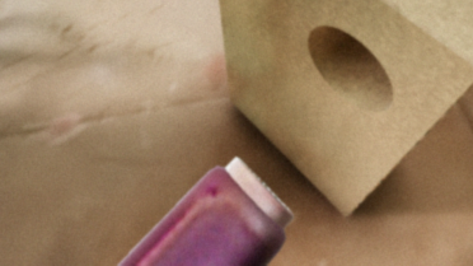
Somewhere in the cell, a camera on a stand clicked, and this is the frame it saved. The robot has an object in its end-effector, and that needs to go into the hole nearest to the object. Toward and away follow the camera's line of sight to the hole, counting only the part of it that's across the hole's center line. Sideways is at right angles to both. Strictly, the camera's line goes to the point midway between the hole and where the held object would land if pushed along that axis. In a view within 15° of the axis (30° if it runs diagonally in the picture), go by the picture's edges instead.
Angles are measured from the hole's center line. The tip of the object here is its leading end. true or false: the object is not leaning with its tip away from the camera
true
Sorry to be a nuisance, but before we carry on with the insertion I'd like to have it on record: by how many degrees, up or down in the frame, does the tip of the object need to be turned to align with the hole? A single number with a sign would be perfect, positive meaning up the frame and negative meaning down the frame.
-3°
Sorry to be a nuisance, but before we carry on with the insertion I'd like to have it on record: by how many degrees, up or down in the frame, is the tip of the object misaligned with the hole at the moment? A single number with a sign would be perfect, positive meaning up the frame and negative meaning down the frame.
+3°
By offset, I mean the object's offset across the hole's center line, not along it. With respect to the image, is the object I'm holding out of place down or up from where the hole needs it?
down
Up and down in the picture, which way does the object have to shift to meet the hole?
Up
